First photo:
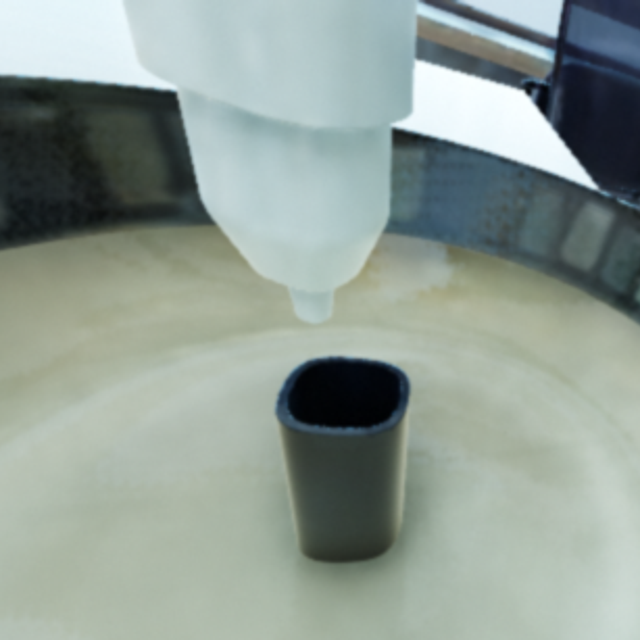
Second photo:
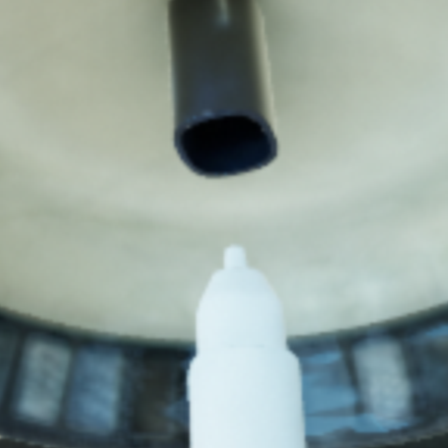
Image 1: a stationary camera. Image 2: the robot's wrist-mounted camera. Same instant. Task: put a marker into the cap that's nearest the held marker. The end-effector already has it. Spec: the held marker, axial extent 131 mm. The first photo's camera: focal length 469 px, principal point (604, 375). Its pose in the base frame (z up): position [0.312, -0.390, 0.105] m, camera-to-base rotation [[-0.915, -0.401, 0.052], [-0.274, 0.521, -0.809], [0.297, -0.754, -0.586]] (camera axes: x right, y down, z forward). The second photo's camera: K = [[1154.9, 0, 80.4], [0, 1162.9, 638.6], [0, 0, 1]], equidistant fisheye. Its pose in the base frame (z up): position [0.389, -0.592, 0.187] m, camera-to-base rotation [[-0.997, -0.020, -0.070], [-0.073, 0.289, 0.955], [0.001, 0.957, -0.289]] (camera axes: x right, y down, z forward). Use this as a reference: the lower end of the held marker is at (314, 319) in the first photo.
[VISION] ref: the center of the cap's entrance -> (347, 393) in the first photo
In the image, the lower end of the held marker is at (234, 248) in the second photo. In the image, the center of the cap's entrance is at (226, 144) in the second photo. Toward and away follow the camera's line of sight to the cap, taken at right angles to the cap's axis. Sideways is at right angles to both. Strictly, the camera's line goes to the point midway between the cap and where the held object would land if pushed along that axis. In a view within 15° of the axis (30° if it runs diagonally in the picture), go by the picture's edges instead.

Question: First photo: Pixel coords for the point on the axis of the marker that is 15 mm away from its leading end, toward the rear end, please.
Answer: (303, 199)
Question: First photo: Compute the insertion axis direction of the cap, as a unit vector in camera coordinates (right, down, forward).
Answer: [-0.30, 0.75, 0.59]
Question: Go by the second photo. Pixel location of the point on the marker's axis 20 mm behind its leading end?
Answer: (241, 346)
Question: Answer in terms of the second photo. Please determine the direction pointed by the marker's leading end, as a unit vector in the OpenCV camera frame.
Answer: [0.00, -0.96, 0.28]
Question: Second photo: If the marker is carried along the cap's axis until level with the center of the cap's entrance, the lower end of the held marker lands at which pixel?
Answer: (227, 169)
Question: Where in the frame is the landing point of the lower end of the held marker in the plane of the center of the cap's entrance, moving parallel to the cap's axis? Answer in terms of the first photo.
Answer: (323, 423)
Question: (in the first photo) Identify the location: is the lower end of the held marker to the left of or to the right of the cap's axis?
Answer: Left
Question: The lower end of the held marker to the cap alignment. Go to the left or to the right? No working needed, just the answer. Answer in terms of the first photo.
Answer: Right
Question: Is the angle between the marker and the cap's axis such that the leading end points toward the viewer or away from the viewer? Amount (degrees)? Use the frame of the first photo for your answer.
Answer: Away, 1°
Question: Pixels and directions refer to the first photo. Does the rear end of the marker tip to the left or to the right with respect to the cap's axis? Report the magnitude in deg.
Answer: Left, 1°
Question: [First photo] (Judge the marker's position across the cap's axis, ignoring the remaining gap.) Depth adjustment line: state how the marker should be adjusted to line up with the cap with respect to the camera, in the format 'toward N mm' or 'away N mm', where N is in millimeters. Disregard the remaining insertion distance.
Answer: away 6 mm
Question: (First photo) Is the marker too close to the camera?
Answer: Yes.
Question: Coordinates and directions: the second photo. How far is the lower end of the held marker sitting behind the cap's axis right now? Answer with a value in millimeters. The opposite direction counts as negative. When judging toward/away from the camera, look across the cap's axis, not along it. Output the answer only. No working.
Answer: +7
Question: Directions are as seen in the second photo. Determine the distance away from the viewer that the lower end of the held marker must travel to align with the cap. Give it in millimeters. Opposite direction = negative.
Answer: -7
